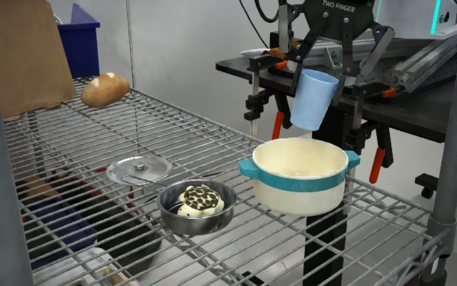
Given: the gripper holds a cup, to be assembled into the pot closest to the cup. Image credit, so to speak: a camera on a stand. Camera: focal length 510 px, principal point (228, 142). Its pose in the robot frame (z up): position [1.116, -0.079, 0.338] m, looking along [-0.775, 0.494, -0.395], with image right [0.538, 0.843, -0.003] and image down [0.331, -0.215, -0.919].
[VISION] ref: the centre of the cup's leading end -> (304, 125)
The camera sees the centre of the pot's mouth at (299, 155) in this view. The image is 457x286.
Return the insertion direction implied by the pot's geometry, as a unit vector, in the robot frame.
[0.00, 0.00, -1.00]
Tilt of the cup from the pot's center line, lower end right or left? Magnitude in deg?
left, 14°
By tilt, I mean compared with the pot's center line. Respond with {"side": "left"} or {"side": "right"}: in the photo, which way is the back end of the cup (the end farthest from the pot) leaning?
{"side": "right"}
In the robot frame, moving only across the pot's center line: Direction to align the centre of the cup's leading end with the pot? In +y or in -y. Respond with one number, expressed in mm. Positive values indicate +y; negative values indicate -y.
-6.2
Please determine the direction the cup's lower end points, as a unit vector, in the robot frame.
[-0.13, -0.21, -0.97]
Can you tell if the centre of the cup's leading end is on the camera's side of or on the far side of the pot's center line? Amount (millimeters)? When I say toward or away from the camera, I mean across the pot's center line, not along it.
Unclear from this view: somewhere between 6.0 mm to the camera's side and 8.0 mm to the far side. I'd look again from closer, or from another side.
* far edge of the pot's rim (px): (301, 138)
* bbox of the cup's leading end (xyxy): [289, 118, 318, 131]
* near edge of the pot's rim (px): (298, 176)
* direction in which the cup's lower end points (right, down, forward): [-0.24, 0.89, 0.38]
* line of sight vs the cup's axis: 72°
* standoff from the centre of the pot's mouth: 40.6 mm
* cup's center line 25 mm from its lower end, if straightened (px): (305, 106)
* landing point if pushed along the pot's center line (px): (302, 153)
